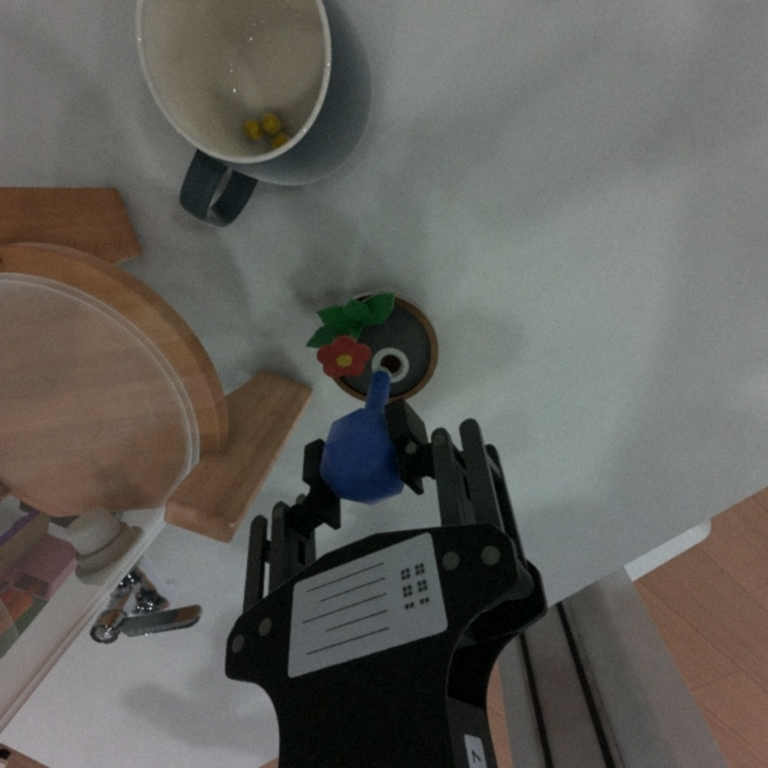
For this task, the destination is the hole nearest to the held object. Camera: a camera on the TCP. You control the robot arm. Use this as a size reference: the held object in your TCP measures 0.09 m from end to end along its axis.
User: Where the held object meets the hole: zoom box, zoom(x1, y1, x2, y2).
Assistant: zoom(350, 320, 450, 420)
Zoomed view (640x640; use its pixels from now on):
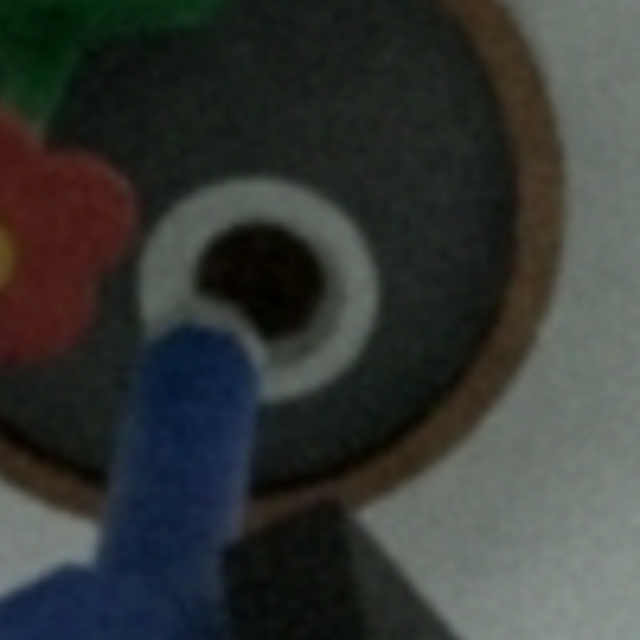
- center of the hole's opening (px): [257, 291]
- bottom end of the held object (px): [203, 343]
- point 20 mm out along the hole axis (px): [238, 378]
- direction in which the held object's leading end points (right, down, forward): [0.08, -0.45, 0.89]
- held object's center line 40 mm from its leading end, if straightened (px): [147, 562]
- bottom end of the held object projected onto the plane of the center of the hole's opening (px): [227, 248]

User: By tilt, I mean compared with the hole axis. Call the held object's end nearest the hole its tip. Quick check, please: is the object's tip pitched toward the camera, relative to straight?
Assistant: Yes

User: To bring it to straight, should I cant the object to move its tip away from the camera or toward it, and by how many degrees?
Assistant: Tip away from the camera, 3°

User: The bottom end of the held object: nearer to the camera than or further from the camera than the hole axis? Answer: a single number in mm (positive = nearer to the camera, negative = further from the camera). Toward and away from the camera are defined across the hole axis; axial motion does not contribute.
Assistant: 3

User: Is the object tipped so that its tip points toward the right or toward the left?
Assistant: Its tip points toward the left.

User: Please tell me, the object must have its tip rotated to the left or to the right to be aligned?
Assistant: To the right.
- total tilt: 3°
